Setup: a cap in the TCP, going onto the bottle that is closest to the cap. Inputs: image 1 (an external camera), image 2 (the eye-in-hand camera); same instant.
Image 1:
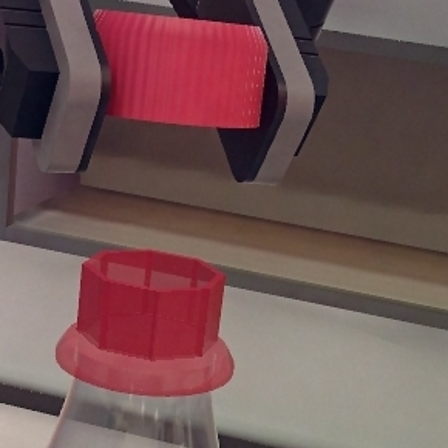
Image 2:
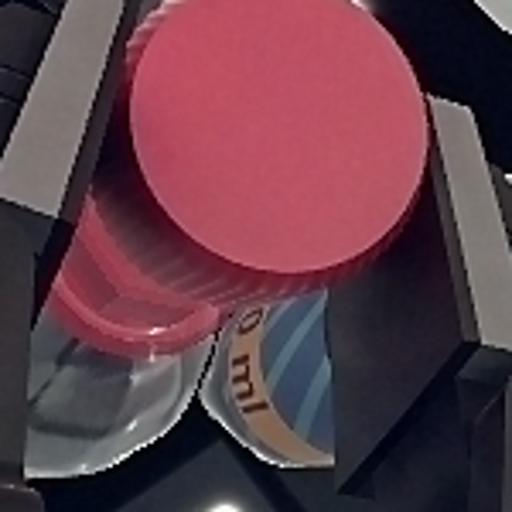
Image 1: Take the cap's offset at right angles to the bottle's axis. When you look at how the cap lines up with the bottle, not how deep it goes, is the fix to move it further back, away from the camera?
No
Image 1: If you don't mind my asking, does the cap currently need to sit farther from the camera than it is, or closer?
closer
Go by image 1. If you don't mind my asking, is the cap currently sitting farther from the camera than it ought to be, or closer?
farther
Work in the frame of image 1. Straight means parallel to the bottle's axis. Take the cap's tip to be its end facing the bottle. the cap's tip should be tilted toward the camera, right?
no
